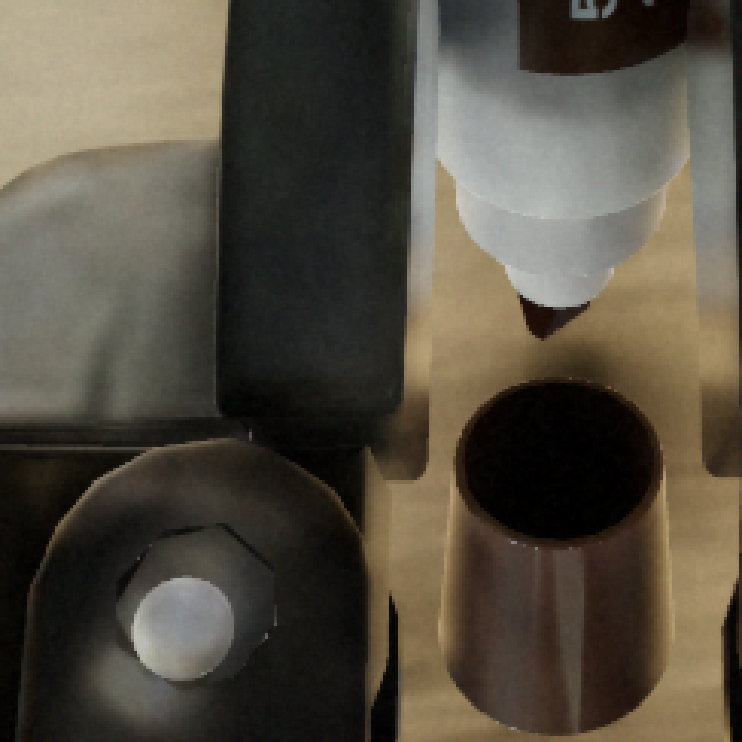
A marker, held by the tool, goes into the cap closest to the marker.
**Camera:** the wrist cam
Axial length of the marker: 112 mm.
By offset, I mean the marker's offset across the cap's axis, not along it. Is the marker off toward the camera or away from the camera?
toward the camera
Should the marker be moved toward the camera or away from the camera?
away from the camera
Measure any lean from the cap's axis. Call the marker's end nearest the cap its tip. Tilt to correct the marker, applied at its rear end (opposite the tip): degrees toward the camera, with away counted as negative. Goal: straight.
-3°
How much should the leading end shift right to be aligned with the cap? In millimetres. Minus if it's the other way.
-0.2
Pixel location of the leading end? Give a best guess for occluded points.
(563, 323)
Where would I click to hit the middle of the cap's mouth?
(558, 458)
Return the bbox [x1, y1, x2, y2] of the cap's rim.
[463, 383, 654, 539]
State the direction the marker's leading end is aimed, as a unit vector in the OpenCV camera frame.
[-0.04, 0.68, 0.73]
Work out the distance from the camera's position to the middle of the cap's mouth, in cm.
15.7 cm
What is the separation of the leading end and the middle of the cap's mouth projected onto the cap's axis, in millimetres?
22.5
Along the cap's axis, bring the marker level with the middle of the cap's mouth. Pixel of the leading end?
(560, 525)
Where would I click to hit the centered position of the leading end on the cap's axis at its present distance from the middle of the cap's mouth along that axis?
(561, 255)
